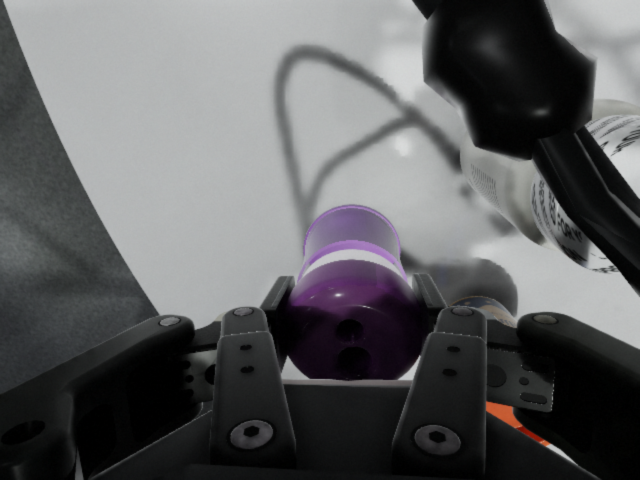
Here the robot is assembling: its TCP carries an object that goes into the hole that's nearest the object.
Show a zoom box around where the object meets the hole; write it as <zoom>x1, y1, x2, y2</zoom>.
<zoom>240, 180, 470, 410</zoom>
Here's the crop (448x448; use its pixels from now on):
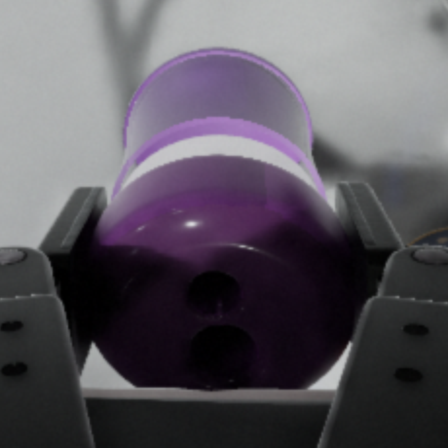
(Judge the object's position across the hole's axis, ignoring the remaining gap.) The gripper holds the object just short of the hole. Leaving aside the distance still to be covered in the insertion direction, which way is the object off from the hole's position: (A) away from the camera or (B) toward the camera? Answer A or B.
B
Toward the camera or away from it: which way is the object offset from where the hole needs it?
Toward
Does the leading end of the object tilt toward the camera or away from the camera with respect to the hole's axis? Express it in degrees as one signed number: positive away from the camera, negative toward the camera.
-6.0
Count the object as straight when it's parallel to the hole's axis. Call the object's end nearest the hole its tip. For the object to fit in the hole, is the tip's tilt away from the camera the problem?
No
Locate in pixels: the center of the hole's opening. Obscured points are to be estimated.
[217, 218]
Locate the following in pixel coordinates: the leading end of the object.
[218, 227]
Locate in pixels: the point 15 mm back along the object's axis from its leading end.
[218, 277]
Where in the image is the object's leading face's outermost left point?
[114, 226]
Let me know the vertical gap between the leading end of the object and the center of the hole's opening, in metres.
0.0082
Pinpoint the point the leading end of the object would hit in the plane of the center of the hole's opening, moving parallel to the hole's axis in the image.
[218, 207]
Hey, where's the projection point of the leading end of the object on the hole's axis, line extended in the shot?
[218, 238]
